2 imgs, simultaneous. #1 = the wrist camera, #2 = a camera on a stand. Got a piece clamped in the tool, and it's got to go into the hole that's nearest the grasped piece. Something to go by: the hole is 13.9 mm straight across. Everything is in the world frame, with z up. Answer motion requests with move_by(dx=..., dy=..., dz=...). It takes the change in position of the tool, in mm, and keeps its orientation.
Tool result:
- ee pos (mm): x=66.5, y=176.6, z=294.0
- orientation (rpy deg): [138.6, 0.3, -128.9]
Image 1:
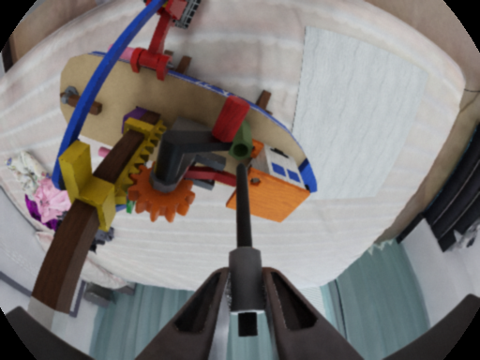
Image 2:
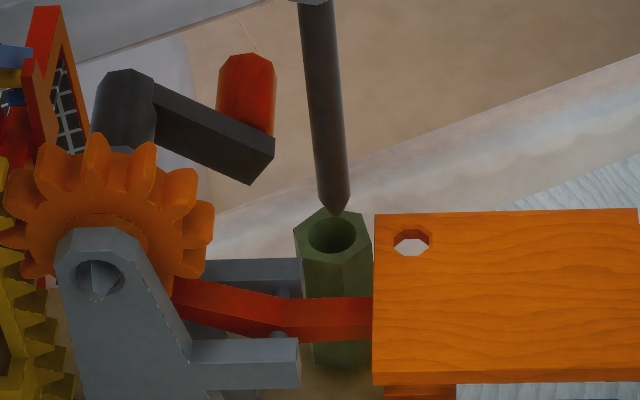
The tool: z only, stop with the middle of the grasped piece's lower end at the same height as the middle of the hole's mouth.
move_by(dx=0.0, dy=0.0, dz=-14.2)
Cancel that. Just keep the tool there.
move_by(dx=0.0, dy=0.0, dz=0.0)
